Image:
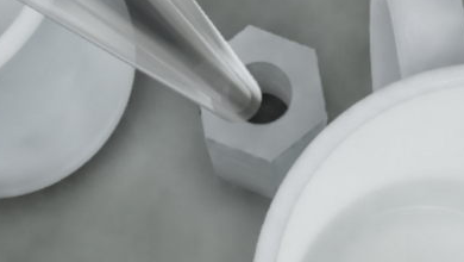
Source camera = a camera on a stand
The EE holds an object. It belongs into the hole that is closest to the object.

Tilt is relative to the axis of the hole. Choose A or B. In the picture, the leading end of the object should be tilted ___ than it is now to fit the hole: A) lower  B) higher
A
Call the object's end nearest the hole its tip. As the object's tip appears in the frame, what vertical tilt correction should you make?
Tip tilted down
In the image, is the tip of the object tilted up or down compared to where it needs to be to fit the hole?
up
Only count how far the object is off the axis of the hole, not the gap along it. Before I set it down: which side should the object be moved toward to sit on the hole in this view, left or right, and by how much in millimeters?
Right, 4.8 millimeters
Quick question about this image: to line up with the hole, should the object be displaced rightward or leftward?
It should be displaced rightward.
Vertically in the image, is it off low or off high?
Low
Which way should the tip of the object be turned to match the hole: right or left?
Left
